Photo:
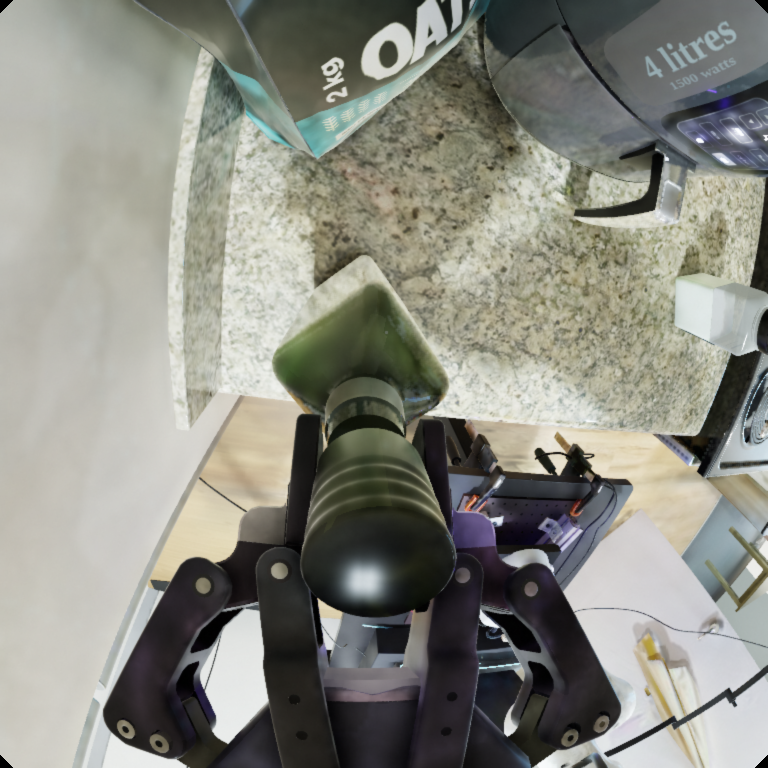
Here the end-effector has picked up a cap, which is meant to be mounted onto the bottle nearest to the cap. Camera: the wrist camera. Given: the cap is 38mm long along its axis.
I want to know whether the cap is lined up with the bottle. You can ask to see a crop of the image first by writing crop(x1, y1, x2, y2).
crop(220, 280, 560, 620)
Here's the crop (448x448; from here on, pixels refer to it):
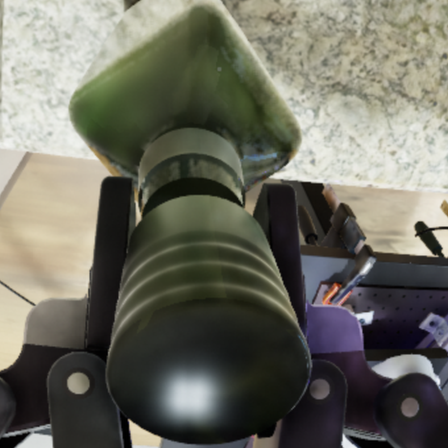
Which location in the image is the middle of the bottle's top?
[193, 222]
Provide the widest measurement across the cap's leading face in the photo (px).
143 px
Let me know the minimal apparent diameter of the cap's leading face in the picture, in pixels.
123 px
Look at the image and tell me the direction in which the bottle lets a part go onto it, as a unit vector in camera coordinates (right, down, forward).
[-0.08, -0.40, 0.91]
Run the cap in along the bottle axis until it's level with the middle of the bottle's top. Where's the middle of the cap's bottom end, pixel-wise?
[193, 203]
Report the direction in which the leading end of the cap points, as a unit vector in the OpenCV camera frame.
[-0.08, -0.26, 0.96]
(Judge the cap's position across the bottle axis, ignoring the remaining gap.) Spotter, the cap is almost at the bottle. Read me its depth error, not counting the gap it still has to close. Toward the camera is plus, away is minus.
+5.9 mm
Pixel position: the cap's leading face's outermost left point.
[126, 265]
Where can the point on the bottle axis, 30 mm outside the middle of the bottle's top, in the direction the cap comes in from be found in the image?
[198, 301]
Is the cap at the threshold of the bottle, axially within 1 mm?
No
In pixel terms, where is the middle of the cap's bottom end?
[198, 261]
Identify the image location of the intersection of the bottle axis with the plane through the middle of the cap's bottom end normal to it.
[197, 282]
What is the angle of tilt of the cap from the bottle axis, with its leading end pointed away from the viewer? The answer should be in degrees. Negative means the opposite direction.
+9
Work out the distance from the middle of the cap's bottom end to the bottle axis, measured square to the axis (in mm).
5.9 mm
